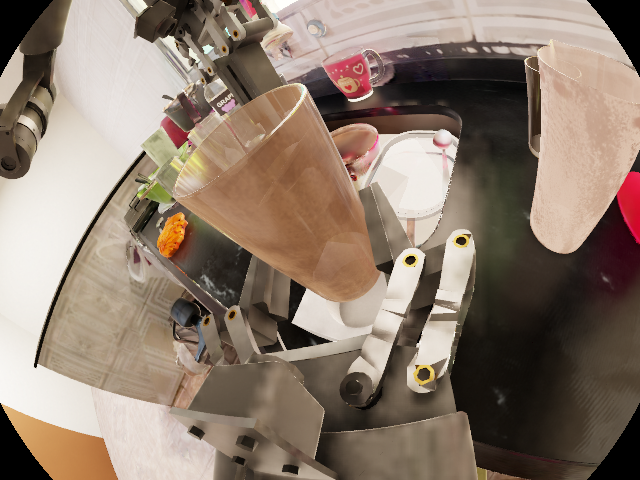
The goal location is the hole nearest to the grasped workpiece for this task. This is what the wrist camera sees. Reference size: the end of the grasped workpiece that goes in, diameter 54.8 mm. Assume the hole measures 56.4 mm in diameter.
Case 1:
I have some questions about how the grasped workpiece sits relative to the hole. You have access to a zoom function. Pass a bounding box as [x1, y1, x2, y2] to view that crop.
[140, 80, 460, 400]
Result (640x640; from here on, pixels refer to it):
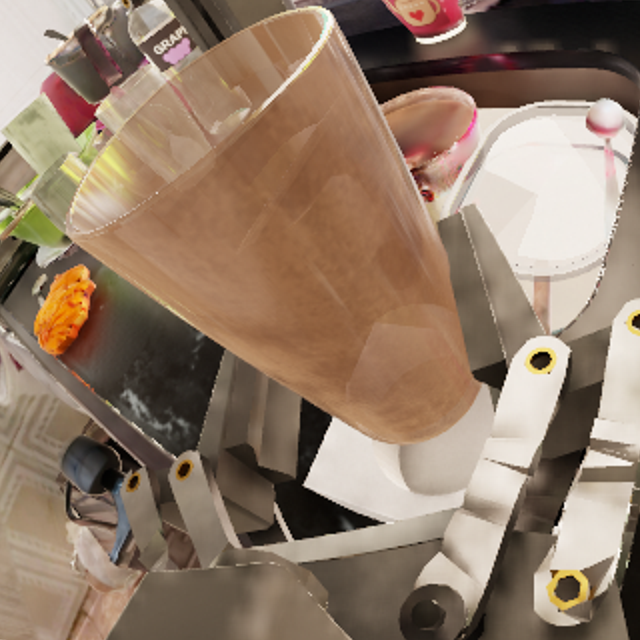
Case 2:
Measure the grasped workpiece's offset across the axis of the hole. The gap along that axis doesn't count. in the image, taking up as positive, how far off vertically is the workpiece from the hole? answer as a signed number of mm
+6 mm
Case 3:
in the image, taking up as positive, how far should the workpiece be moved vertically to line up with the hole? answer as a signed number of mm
-6 mm
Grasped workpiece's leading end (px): (413, 374)
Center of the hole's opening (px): (439, 422)
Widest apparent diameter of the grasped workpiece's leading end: 150 px
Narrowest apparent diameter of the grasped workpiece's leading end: 122 px
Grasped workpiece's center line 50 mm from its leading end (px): (340, 288)
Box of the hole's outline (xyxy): [371, 356, 514, 495]
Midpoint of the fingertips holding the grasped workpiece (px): (364, 273)
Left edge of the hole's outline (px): (371, 436)
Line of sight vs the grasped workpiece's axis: 35°
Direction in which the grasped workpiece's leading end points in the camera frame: [0.46, 0.53, 0.72]
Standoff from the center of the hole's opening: 28 mm
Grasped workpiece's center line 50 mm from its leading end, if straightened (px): (342, 286)
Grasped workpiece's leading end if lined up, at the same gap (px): (413, 391)
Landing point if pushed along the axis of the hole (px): (439, 407)
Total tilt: 1°
